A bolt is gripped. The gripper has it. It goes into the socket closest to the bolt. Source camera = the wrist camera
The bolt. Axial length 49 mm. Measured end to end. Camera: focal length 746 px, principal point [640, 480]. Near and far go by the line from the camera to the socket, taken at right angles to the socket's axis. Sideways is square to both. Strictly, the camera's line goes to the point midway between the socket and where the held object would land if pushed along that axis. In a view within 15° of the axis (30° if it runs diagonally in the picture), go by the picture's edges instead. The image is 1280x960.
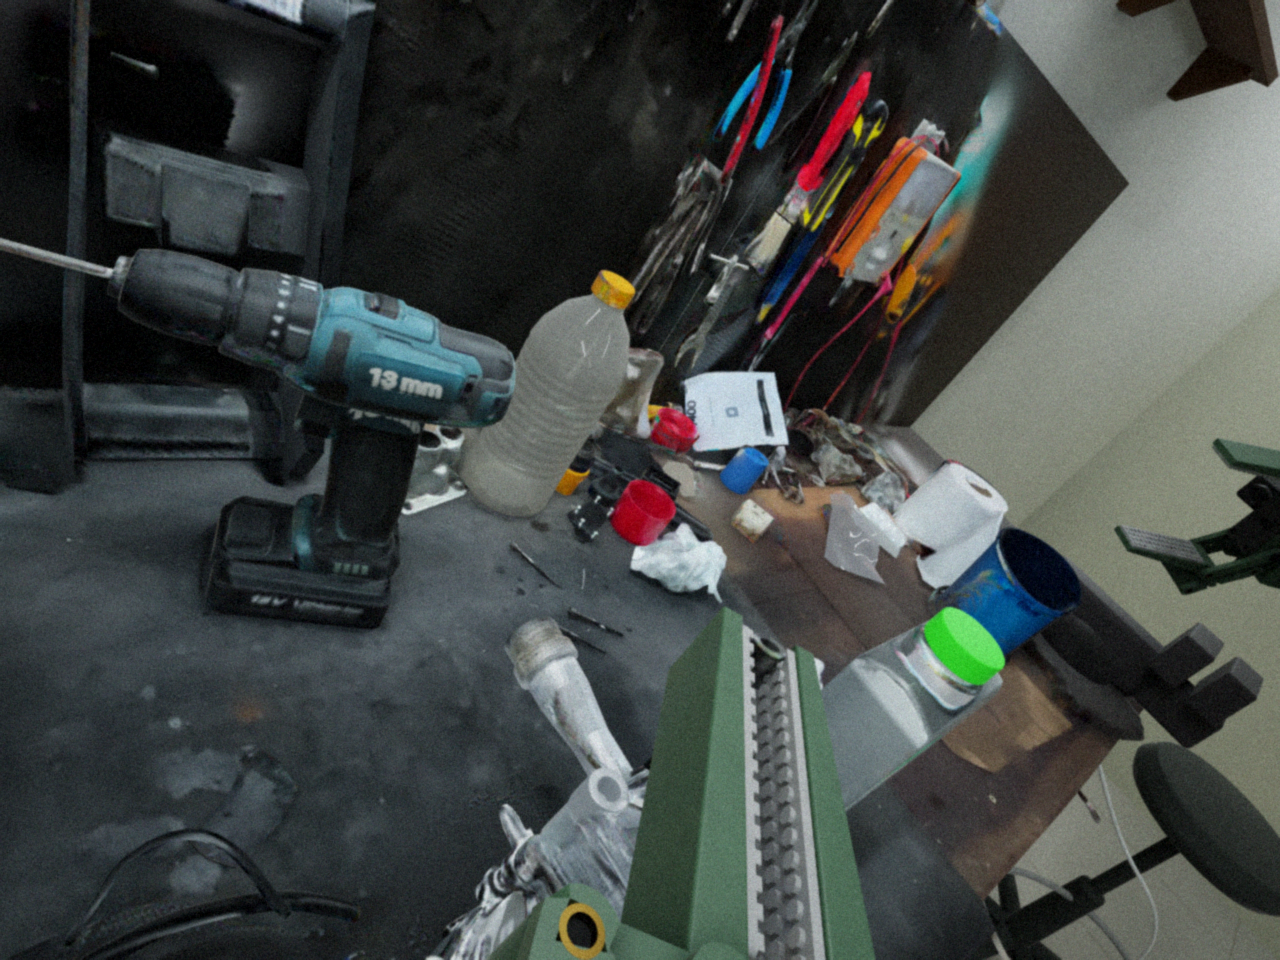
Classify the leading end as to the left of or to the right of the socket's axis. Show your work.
Leading end at [652, 769], socket at [609, 788]
Gap along the axis ≈ 12.3 mm
Pushed straight in, it lands at [628, 794]
Its miss has a component of 17.6 px right
Scale that way ≈ 4.13 px/mm
Offset = 17.6 / 4.13 = 4.3 mm
Final answer: right

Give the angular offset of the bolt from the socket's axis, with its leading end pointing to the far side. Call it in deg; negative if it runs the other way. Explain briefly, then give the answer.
Leading end at [652, 769]
30 mm back along its center line: [720, 697]
If it were straight, that would be at [719, 699]
The difference has a component of 2.5 px to the far side
At about 2.82 px/mm, that's 2.5 / 2.82 = 0.9 mm
Its rear end leans asin(0.9 / 30) = 2° that way, so its leading end points to the near side
Final answer: -2

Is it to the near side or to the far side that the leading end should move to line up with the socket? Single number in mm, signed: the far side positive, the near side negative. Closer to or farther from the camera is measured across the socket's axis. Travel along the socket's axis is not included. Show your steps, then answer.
Leading end at [652, 769], socket at [609, 788]
Gap along the axis ≈ 12.3 mm
Pushed straight in, it lands at [628, 794]
Its miss has a component of 10.0 px to the far side
Scale that way ≈ 3.12 px/mm
Offset = 10.0 / 3.12 = 3.2 mm
Final answer: -3.2

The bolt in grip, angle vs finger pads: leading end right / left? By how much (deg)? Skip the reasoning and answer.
0°
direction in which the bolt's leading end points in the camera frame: [-0.50, 0.72, 0.47]
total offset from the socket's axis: 5.3 mm
